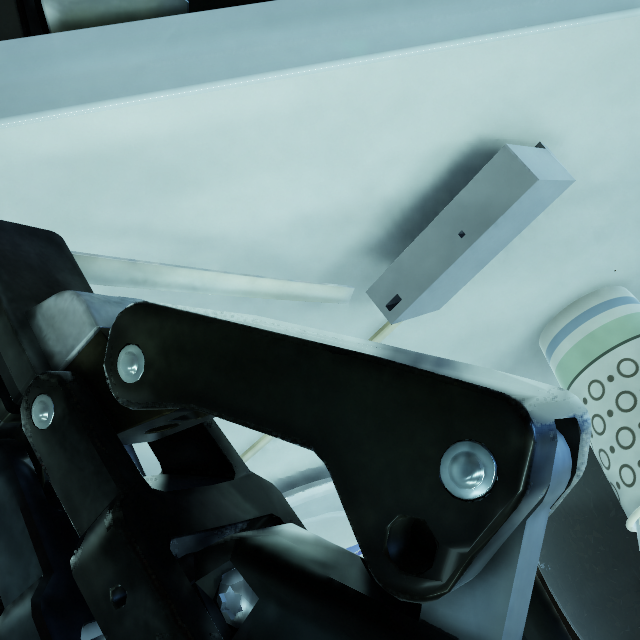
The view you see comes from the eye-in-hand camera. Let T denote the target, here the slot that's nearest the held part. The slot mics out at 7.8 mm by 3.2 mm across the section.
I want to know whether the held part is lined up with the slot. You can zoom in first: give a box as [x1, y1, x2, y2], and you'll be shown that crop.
[300, 220, 440, 360]
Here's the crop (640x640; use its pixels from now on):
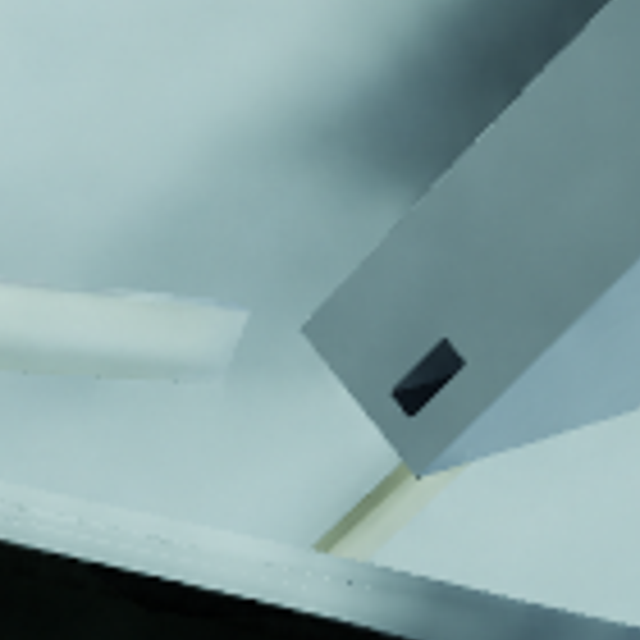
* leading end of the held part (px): [224, 342]
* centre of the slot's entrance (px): [427, 378]
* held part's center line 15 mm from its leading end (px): [132, 332]
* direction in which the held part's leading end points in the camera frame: [0.50, 0.02, 0.87]
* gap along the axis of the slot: 33.3 mm
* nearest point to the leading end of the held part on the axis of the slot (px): [223, 432]
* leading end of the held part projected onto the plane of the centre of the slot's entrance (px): [429, 296]
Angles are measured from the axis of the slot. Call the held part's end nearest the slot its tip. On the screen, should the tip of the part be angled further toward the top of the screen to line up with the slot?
Yes
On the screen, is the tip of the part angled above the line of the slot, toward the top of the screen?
No
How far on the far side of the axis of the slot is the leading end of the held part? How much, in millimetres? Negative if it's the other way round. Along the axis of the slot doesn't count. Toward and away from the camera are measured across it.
-2.2
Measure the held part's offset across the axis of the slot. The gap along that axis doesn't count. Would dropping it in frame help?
Yes
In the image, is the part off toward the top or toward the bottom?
Top
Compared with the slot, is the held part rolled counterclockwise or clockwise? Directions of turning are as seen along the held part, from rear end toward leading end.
counterclockwise
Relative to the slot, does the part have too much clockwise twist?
No.
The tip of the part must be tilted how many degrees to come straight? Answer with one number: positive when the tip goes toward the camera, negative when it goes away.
+7.5°
